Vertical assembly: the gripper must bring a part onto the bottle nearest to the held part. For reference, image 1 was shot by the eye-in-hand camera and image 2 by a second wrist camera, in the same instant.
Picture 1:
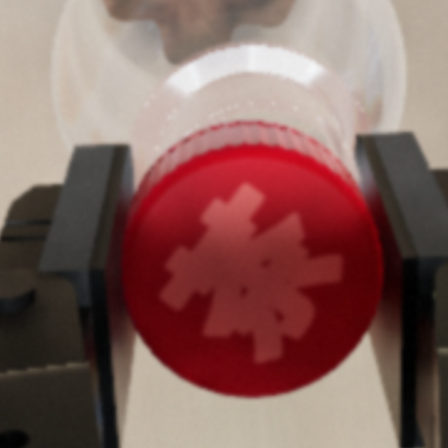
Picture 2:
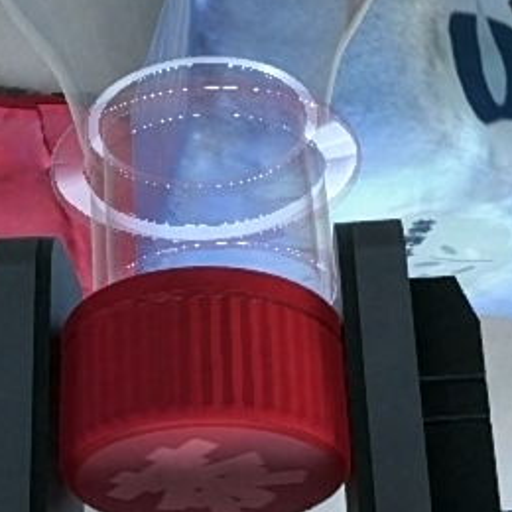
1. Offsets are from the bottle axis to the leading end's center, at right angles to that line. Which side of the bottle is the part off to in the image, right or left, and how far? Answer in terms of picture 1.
Left, 2 mm

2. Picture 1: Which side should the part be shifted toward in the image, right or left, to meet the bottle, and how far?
Right, 2 mm

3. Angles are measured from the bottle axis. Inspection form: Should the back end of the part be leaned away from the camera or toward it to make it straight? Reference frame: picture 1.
The back end should be leaned 6° away from the camera.

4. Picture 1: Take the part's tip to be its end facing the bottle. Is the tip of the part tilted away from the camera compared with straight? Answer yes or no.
yes

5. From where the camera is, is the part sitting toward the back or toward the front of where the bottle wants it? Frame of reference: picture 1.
back

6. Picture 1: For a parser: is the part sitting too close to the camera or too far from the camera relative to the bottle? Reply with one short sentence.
It is too far from the camera.

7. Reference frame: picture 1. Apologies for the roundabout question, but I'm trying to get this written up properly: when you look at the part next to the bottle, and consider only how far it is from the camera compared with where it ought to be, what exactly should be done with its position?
Move it closer to the camera
